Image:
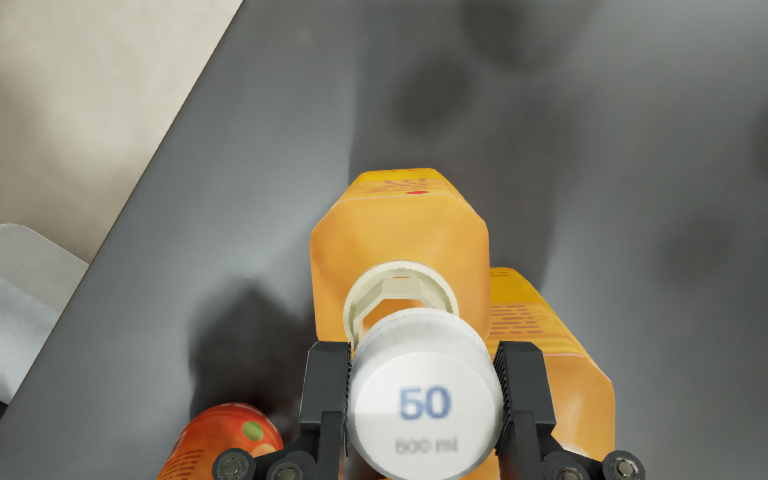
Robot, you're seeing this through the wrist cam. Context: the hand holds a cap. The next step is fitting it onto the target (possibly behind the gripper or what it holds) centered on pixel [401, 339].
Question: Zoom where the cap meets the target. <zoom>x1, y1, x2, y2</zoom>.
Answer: <zoom>310, 240, 550, 480</zoom>
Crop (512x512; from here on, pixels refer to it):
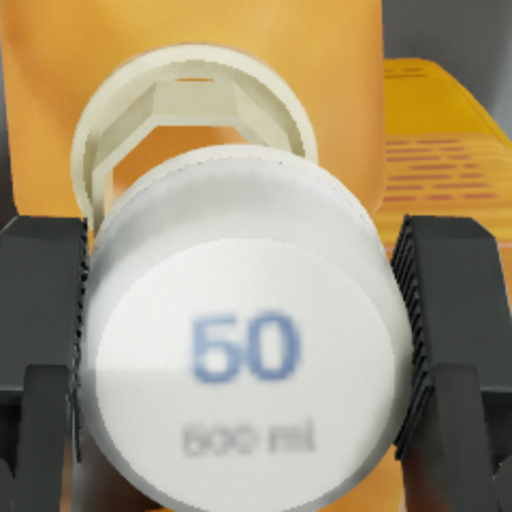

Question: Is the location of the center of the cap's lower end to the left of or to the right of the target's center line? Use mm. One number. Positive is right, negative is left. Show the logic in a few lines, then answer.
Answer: Leading end at [237, 287], target at [194, 212]
Gap along the axis ≈ 19.2 mm
Pushed straight on, it lands at [232, 225]
Its miss has a component of 37.0 px right
Scale that way ≈ 8.23 px/mm
Offset = 37.0 / 8.23 = 4.5 mm
Answer: 4.5

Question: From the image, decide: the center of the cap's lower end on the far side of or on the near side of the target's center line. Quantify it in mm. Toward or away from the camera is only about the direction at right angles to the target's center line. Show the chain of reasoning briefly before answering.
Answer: Leading end at [237, 287], target at [194, 212]
Gap along the axis ≈ 19.2 mm
Pushed straight on, it lands at [232, 225]
Its miss has a component of 14.1 px to the far side
Scale that way ≈ 7.84 px/mm
Offset = 14.1 / 7.84 = 1.8 mm
Answer: far side, 1.8 mm

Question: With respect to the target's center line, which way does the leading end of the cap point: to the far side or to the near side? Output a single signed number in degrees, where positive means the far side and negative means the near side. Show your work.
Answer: If it were straight, the cap would be seen about 23° from end-on
It's seen about 24° from end-on
Its rear end leans 24 - 23 = 1° to the far side, so its leading end points to the near side
Answer: -1

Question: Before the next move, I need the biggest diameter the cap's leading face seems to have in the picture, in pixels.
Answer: 302 px

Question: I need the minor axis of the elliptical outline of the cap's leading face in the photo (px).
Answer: 281 px

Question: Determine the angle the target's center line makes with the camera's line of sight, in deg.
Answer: 20 degrees

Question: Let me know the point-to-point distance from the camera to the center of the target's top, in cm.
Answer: 16.3 cm

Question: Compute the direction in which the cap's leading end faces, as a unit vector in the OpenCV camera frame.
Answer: [0.02, -0.19, 0.98]
